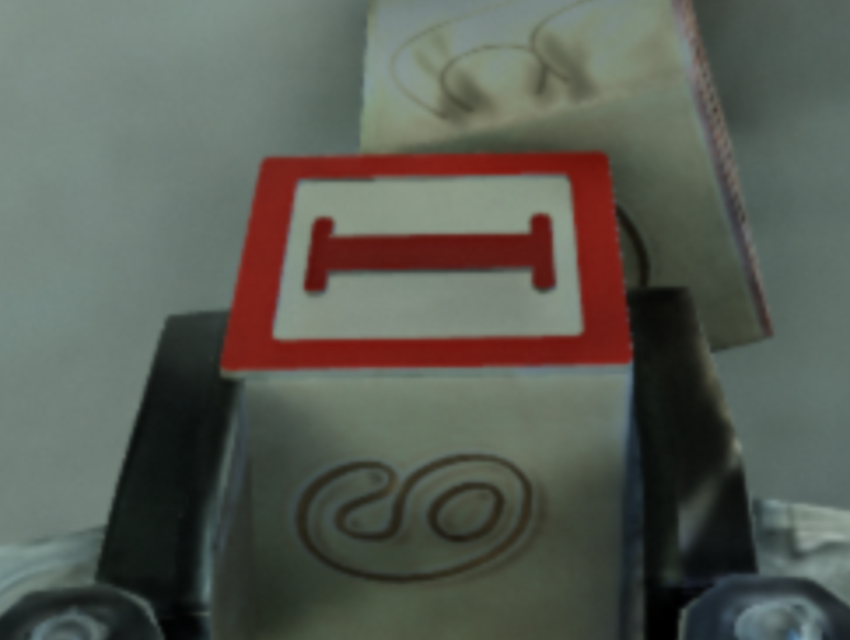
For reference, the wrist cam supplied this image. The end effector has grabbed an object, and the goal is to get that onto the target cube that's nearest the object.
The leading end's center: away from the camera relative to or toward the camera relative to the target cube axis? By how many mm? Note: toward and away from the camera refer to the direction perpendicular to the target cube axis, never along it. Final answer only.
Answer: Away, 3 mm
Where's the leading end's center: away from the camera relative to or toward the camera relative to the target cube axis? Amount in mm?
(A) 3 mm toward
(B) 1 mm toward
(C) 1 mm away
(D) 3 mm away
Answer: D
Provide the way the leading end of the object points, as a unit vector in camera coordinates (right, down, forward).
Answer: [0.00, -0.37, 0.93]
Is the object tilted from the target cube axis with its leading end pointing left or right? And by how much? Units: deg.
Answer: 0 deg
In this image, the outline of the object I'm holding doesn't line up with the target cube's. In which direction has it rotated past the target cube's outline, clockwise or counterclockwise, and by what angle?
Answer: Clockwise, 17°.
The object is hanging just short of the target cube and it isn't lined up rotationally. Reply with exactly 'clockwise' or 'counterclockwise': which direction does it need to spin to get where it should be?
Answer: counterclockwise
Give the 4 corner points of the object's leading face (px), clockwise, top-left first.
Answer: (260, 150), (607, 150), (597, 444), (272, 444)
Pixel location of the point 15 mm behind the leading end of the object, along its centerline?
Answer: (433, 412)
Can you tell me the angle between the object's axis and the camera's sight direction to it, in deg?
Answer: 35 deg
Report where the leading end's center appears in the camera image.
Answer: (434, 302)
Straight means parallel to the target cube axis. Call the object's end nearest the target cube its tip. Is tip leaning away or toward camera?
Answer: away
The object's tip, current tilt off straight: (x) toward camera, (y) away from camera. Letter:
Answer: y
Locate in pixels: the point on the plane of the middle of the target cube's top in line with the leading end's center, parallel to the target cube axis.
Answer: (434, 284)
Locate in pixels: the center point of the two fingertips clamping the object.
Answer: (426, 408)
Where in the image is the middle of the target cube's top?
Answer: (572, 252)
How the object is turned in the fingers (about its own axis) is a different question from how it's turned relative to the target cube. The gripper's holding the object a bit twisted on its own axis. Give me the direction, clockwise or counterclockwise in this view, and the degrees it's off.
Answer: Clockwise, 2°
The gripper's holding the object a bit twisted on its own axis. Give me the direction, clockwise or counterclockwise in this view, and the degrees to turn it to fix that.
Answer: Counterclockwise, 2°
